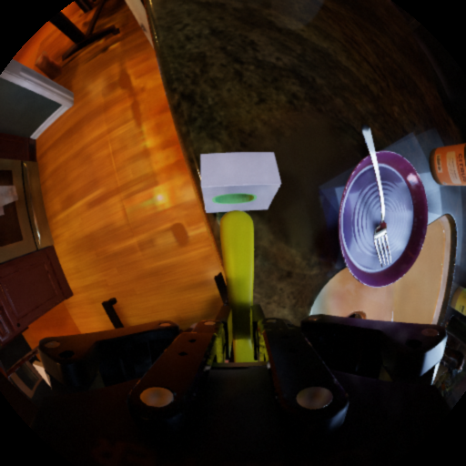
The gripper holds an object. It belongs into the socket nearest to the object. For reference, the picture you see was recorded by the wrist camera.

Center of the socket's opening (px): [234, 198]
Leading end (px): [235, 210]
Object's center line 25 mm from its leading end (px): [237, 245]
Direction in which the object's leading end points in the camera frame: [-0.04, -0.96, 0.29]
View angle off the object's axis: 67°
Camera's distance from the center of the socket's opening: 14.4 cm
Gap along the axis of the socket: 10.9 mm
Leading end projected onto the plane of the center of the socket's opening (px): [234, 196]
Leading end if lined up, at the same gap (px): [236, 212]
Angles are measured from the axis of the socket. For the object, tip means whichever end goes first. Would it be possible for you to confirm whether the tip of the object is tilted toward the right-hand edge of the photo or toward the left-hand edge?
It is tilted toward the right-hand edge.
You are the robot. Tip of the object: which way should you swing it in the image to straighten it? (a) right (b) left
b
